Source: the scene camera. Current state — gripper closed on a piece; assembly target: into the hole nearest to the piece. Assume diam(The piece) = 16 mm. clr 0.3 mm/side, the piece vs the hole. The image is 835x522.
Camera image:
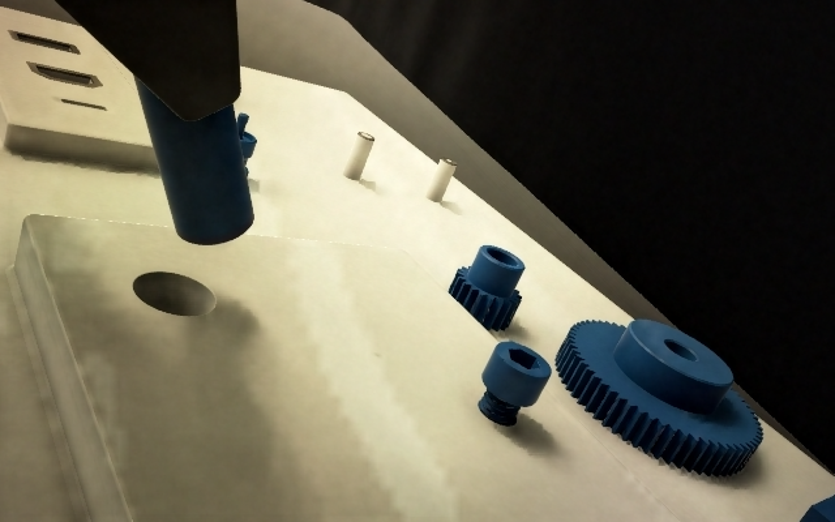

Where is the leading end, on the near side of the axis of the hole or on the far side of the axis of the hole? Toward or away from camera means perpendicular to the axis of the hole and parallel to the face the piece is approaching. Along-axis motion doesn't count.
far side
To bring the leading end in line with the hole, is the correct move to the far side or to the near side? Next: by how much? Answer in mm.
near side, 4 mm
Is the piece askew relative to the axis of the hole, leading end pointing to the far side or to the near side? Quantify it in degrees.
far side, 14°
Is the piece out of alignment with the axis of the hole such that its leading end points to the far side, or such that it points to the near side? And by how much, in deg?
far side, 14°
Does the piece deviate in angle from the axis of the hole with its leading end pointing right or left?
right
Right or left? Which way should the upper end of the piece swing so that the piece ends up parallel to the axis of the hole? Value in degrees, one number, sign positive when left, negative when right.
-24
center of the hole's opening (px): (175, 292)
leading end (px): (215, 223)
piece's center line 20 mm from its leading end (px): (195, 138)
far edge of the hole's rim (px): (181, 274)
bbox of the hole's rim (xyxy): [134, 271, 215, 315]
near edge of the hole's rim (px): (168, 312)
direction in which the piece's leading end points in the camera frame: [0.02, 0.78, 0.63]
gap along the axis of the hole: 16 mm
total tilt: 28°
